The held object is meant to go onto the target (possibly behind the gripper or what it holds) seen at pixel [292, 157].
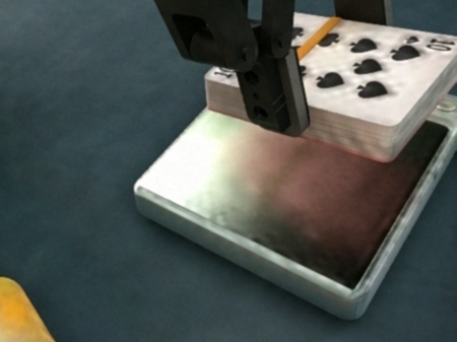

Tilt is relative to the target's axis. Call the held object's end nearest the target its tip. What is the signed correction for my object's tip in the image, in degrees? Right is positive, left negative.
-10.2°
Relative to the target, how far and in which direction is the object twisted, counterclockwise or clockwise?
It's twisted 5.0° clockwise.
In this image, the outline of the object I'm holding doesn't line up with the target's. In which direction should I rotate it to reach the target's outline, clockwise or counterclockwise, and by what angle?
Counterclockwise, 5.0°.
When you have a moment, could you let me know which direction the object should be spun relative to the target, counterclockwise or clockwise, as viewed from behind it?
Counterclockwise
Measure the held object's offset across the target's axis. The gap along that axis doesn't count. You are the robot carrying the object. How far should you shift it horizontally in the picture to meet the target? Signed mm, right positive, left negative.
-11.8 mm
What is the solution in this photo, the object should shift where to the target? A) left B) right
A
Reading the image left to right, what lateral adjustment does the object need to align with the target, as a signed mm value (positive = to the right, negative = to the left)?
-11.8 mm
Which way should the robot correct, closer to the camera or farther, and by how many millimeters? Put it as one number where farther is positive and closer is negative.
-15.5 mm
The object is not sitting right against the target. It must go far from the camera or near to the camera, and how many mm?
Near to the camera, by 15.5 mm.
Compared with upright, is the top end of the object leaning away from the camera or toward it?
away
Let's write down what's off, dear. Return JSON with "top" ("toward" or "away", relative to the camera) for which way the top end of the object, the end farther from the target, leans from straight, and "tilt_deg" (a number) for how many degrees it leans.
{"top": "away", "tilt_deg": 4.5}
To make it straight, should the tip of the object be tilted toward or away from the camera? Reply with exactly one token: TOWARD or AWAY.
AWAY
